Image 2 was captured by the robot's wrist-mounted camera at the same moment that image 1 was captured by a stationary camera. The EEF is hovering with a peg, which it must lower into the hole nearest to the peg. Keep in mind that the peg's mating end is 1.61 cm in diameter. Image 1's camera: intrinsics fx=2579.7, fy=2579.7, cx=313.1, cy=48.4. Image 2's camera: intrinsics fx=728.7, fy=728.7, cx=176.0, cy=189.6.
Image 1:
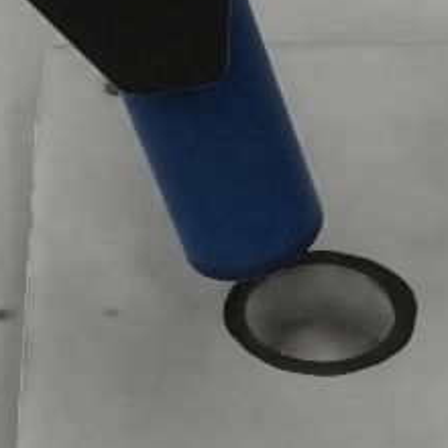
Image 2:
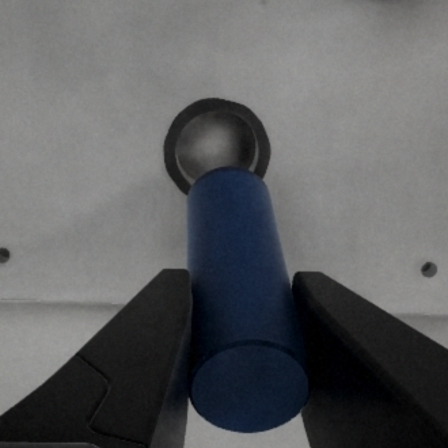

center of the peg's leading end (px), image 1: x=254, y=234
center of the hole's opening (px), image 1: x=320, y=311
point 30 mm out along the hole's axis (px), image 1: x=327, y=97
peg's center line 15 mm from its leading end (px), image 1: x=216, y=131
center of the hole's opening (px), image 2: x=217, y=152
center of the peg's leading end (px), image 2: x=228, y=203
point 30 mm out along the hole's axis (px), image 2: x=223, y=178
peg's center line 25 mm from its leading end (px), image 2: x=237, y=278
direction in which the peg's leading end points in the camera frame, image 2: [0.01, -0.47, 0.89]
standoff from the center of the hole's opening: 13.0 mm
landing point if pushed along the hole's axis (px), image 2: x=225, y=189
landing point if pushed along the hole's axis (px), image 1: x=253, y=324
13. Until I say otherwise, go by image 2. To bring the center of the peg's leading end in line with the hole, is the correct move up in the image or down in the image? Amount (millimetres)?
7.7 mm up
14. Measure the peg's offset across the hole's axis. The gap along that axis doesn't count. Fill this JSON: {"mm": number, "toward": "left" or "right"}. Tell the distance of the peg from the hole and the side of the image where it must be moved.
{"mm": 1.8, "toward": "left"}
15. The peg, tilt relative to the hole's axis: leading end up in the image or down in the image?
up
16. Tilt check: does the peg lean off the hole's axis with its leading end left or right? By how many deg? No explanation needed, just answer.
0.7° left
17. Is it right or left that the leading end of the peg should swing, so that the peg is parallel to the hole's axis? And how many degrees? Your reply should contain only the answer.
0.7° right
